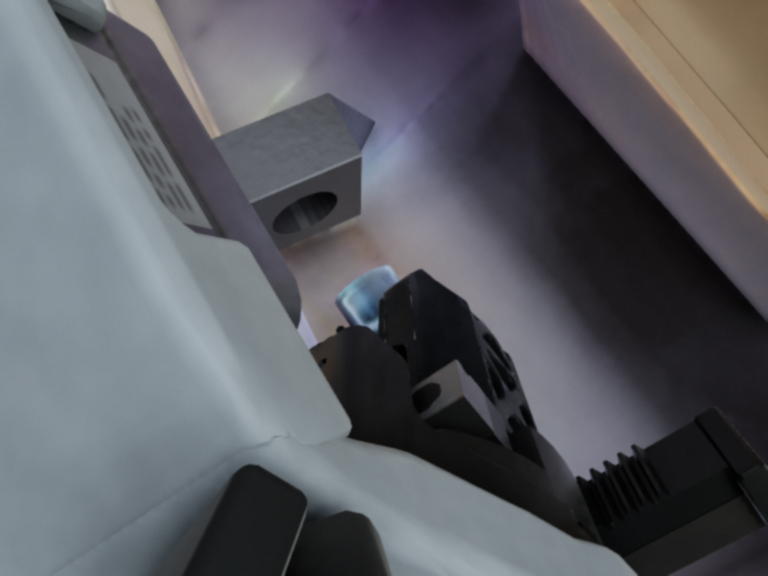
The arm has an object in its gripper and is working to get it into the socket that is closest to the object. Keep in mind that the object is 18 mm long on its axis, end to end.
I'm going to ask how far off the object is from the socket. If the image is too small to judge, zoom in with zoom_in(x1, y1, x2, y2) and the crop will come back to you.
zoom_in(220, 110, 430, 320)
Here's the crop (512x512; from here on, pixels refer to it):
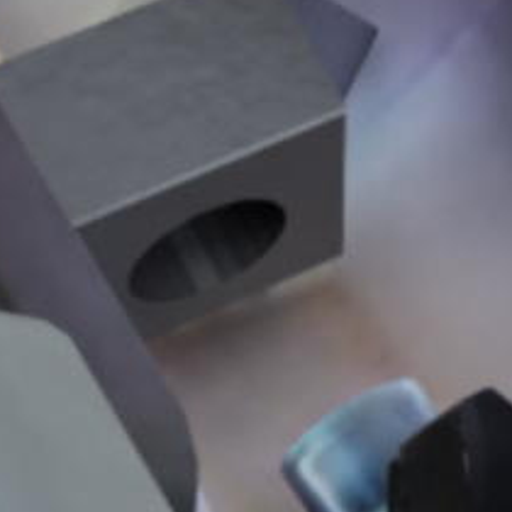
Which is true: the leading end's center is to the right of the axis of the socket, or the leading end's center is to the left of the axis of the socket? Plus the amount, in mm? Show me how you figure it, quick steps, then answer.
Leading end at [349, 428], socket at [208, 252]
Gap along the axis ≈ 25.7 mm
Pushed straight in, it lands at [245, 231]
Its miss has a component of 43.1 px to the right
Scale that way ≈ 9.06 px/mm
Offset = 43.1 / 9.06 = 4.8 mm
Answer: 4.8 mm right
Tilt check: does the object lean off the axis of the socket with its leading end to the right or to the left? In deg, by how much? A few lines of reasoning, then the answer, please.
Leading end at [349, 428]
10 mm back along its center line: [401, 503]
If it were straight, that would be at [391, 509]
The difference has a component of 11.5 px to the right
At about 9.59 px/mm, that's 11.5 / 9.59 = 1.2 mm
Its tail end leans asin(1.2 / 10) = 7° that way, so its leading end points to the left
Answer: 7° left
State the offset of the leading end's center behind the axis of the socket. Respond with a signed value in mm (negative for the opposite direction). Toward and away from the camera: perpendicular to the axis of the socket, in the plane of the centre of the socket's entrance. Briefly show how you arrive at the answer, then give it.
Leading end at [349, 428], socket at [208, 252]
Gap along the axis ≈ 25.7 mm
Pushed straight in, it lands at [245, 231]
Its miss has a component of 0.8 px toward the viewer
Scale that way ≈ 3.87 px/mm
Offset = 0.8 / 3.87 = 0.2 mm
Answer: -0.2
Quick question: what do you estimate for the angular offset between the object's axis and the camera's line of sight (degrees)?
73
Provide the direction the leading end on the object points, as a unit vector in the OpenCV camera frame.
[-0.56, -0.78, 0.28]
